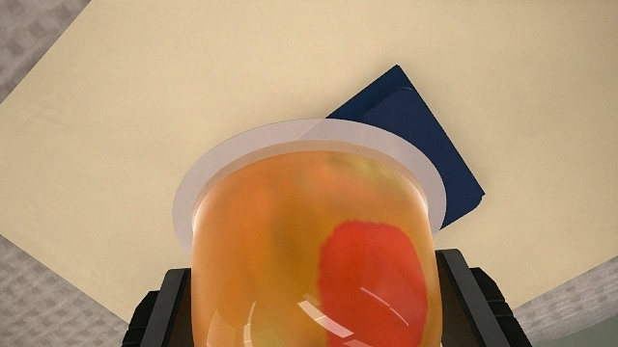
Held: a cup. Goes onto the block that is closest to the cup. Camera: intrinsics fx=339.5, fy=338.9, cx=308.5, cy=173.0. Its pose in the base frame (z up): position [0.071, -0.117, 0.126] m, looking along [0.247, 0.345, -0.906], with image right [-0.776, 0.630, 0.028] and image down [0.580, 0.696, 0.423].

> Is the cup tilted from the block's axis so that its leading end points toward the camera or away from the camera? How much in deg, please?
Toward, 17°

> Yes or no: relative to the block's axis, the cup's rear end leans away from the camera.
Yes

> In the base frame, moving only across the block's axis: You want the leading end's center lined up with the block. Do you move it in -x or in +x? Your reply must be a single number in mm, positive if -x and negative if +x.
+27.1

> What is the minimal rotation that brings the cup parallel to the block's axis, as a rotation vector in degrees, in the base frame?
[15, -10, 0]

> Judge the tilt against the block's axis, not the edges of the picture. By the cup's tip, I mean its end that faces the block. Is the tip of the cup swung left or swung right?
It's swung right.

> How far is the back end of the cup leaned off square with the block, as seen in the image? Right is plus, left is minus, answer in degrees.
-3°

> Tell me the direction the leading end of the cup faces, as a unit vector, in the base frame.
[-0.17, -0.25, -0.95]
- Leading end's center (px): (309, 233)
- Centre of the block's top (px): (386, 190)
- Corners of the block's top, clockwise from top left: (277, 178), (409, 78), (490, 200), (369, 275)
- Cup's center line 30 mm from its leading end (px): (315, 322)
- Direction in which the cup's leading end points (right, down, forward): [-0.05, -0.68, 0.73]
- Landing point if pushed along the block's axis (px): (307, 203)
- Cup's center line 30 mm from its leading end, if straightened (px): (312, 301)
